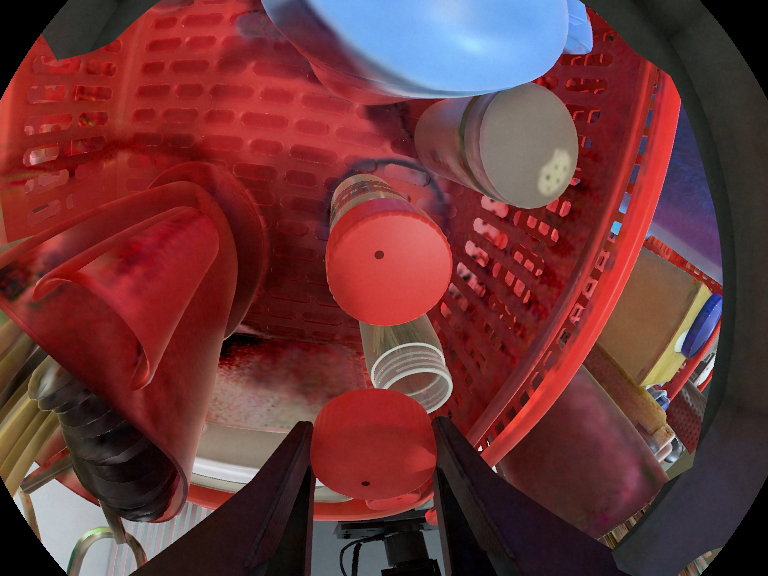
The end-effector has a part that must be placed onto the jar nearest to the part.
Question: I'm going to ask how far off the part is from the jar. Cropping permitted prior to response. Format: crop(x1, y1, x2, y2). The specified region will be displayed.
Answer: crop(140, 200, 500, 560)
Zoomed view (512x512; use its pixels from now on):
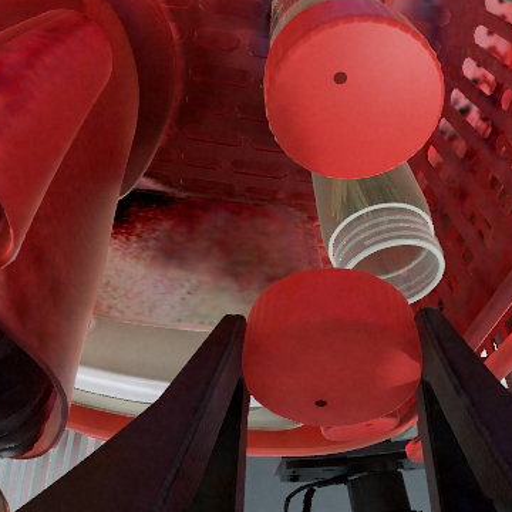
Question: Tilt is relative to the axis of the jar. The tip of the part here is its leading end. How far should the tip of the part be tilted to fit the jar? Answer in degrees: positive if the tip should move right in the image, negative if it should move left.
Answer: -4°
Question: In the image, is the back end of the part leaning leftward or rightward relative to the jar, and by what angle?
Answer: Leftward, 4°
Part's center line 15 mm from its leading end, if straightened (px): [340, 383]
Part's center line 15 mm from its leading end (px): [332, 377]
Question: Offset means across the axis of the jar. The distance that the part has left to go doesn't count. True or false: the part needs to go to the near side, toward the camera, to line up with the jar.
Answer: False
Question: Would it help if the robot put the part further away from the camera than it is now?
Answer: Yes
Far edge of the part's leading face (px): [346, 382]
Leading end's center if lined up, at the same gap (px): [412, 339]
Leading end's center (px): [331, 332]
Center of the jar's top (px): [393, 279]
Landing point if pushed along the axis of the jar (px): [320, 267]
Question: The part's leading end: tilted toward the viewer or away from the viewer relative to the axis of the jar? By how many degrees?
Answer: Away, 14 degrees
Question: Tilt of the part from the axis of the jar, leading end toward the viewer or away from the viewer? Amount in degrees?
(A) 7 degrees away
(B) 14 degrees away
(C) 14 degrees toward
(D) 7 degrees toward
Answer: B
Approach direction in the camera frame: [-0.16, -0.48, 0.86]
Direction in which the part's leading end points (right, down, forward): [-0.05, -0.28, 0.96]
